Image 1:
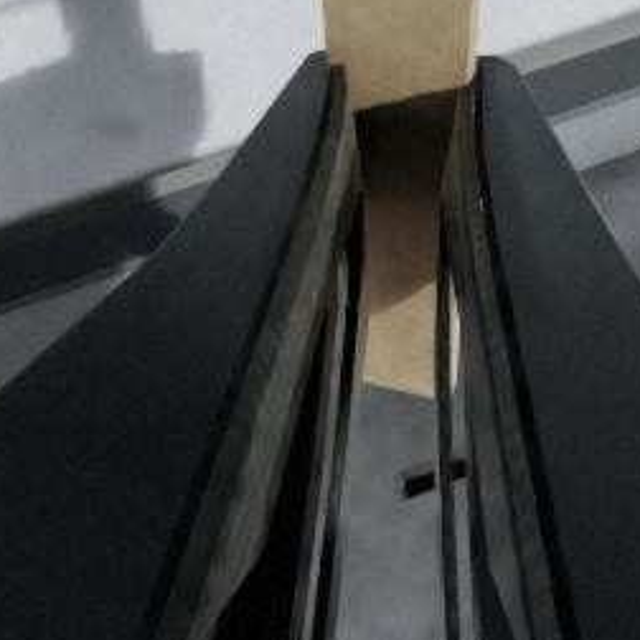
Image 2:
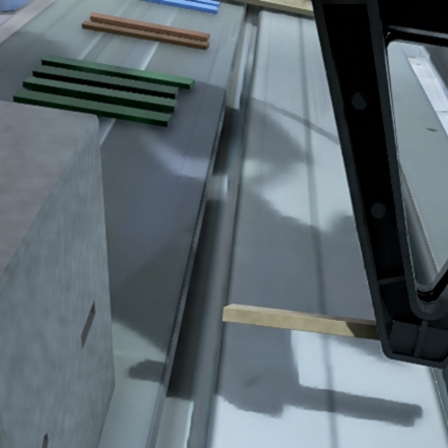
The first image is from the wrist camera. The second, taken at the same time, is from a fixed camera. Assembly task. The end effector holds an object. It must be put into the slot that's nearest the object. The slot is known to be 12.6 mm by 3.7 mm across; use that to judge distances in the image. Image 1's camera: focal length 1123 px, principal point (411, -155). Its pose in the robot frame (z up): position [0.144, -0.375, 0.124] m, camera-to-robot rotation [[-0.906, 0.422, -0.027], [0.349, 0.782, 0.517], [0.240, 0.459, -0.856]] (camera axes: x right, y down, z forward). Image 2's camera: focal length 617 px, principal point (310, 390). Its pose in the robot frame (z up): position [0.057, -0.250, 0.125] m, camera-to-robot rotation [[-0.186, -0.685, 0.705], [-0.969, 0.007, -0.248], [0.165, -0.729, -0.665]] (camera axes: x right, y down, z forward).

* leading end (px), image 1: (402, 380)
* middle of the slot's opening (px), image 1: (448, 468)
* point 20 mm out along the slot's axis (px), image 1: (414, 375)
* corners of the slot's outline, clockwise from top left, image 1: (398, 472), (489, 437), (498, 463), (405, 500)
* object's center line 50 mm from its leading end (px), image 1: (397, 61)
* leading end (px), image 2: (225, 312)
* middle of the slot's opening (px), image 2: (88, 324)
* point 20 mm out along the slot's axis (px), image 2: (182, 333)
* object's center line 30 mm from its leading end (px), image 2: (362, 328)
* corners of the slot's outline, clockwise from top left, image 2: (94, 300), (95, 313), (82, 348), (81, 335)
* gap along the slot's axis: 29.0 mm
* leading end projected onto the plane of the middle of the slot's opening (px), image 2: (87, 297)
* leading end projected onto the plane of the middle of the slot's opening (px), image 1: (454, 519)
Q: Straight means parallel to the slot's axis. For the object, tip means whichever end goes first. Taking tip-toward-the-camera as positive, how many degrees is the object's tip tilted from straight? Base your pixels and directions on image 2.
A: -13 degrees
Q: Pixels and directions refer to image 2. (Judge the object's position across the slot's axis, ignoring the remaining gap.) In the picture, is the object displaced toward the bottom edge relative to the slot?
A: No
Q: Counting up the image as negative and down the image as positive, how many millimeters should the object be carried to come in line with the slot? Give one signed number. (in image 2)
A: +5.7 mm
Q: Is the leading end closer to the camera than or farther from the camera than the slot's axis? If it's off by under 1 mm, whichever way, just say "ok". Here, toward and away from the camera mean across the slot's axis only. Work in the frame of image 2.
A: closer
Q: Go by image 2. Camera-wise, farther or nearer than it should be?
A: Nearer
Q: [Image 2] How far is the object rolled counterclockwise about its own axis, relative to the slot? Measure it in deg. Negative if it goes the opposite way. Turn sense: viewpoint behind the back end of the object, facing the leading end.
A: -31
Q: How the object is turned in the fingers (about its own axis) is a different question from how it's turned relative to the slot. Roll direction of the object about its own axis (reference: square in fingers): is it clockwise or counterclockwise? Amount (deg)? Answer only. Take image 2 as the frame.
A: clockwise, 14 degrees
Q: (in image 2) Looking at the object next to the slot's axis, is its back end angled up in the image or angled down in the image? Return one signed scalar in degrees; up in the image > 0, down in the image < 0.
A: -1
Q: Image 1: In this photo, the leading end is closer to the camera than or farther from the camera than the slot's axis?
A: closer
